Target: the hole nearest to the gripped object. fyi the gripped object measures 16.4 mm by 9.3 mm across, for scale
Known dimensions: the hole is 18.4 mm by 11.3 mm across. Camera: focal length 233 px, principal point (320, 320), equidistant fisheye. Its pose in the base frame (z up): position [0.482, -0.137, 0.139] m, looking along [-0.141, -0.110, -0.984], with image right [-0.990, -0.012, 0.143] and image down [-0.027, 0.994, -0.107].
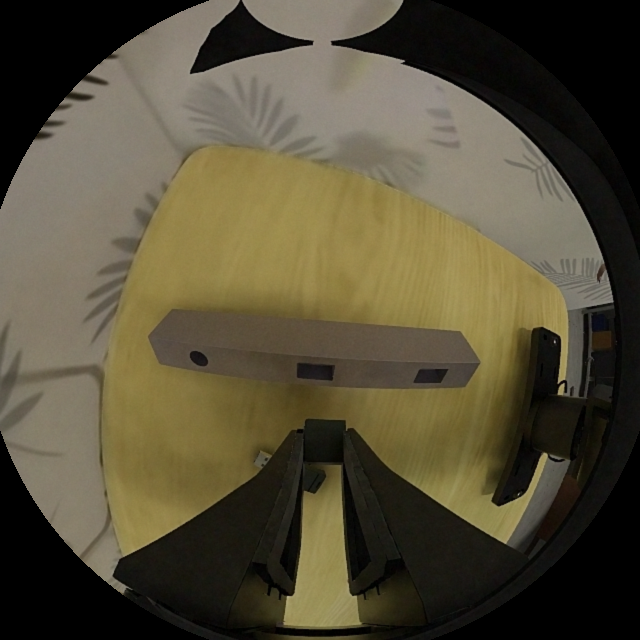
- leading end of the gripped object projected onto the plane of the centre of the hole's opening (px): (324, 372)

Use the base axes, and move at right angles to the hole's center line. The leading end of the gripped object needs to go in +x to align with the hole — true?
yes

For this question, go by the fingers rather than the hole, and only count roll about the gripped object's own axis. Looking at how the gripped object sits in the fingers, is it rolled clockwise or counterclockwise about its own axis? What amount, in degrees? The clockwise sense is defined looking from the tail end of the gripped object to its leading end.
clockwise, 9 degrees

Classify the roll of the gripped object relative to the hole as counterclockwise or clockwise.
clockwise

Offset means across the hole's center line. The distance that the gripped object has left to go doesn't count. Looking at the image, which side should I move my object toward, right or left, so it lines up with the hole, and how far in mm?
Left, 5 mm

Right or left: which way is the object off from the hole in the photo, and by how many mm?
Right, 5 mm
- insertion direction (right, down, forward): [0.03, -0.55, 0.83]
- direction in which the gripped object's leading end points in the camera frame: [0.01, -0.74, 0.68]

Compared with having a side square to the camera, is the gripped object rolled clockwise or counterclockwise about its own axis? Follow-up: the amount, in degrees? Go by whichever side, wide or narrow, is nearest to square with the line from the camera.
clockwise, 10 degrees
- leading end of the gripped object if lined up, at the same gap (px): (312, 421)

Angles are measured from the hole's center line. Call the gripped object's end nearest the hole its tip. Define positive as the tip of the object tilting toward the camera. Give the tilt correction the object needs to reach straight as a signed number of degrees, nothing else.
-14
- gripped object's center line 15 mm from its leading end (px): (323, 457)
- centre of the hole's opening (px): (315, 371)
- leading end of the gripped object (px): (323, 422)

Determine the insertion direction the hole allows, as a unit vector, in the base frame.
[-0.13, -0.64, -0.76]

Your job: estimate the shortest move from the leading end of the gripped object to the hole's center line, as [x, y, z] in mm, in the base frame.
[4.6, -0.1, -0.7]
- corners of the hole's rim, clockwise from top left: (296, 362), (335, 365), (332, 380), (296, 378)

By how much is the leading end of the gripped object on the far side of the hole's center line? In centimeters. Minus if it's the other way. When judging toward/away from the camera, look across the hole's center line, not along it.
0.0
